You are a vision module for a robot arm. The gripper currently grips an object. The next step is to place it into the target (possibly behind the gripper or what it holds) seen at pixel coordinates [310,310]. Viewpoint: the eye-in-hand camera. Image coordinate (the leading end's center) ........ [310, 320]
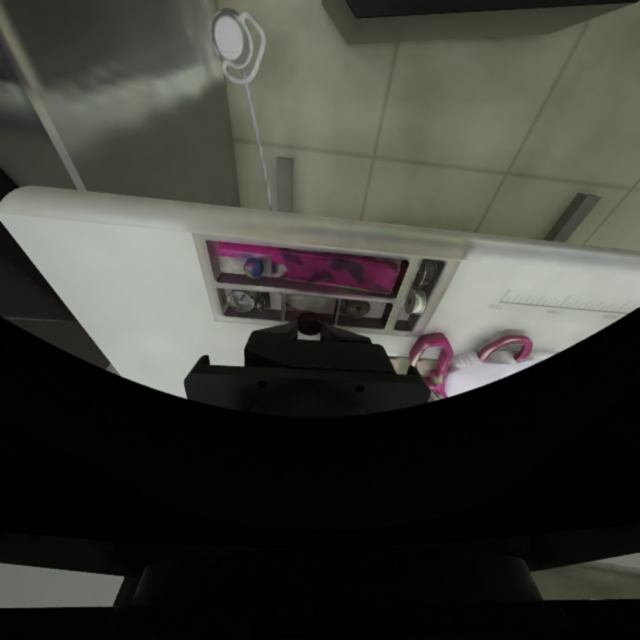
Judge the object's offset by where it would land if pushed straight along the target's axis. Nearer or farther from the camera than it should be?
farther
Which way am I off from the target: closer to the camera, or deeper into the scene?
Deeper into the scene.
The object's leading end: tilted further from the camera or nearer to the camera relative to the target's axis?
nearer
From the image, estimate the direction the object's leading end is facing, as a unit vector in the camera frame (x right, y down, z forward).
[0.01, -0.73, 0.68]
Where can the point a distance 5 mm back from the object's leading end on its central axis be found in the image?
[309, 324]
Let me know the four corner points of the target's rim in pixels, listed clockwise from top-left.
[283, 293], [339, 298], [334, 325], [283, 321]
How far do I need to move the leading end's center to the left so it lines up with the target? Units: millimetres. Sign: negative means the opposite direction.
0.5
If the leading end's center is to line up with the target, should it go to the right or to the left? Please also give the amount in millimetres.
0.5 mm left
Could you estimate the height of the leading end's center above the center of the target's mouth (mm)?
3.6
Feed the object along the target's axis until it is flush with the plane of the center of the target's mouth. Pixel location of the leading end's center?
[310, 317]
